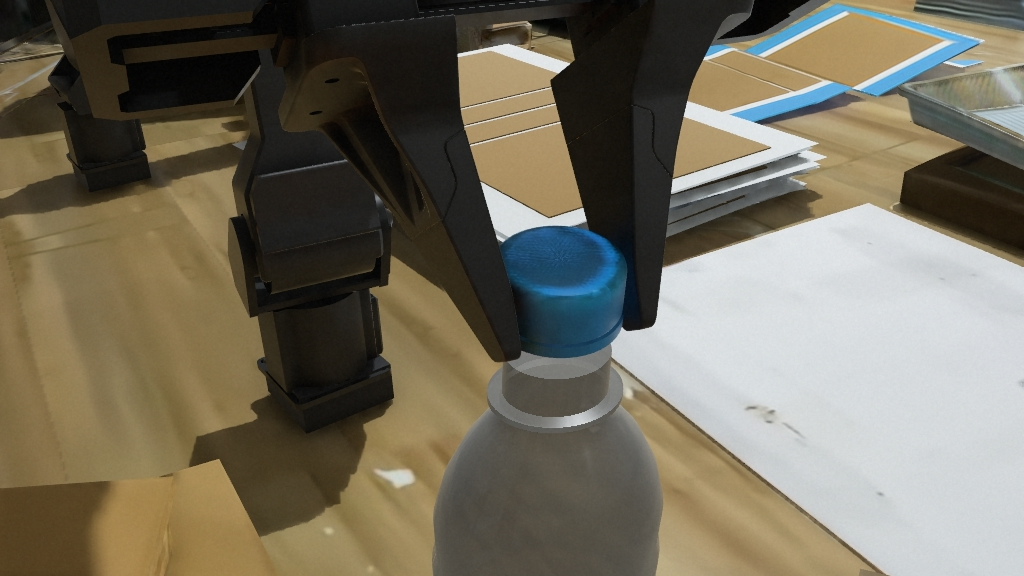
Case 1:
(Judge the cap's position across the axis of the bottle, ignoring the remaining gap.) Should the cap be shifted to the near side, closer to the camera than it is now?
Yes

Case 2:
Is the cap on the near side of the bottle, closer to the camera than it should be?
No

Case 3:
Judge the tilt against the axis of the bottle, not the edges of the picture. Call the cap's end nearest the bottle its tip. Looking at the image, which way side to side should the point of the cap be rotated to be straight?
Right

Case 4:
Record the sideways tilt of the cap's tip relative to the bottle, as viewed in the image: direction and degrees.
Left, 3.8°

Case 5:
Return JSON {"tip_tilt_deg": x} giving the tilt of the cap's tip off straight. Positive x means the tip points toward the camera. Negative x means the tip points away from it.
{"tip_tilt_deg": -7.8}

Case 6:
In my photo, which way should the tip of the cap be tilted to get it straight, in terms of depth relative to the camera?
Toward the camera
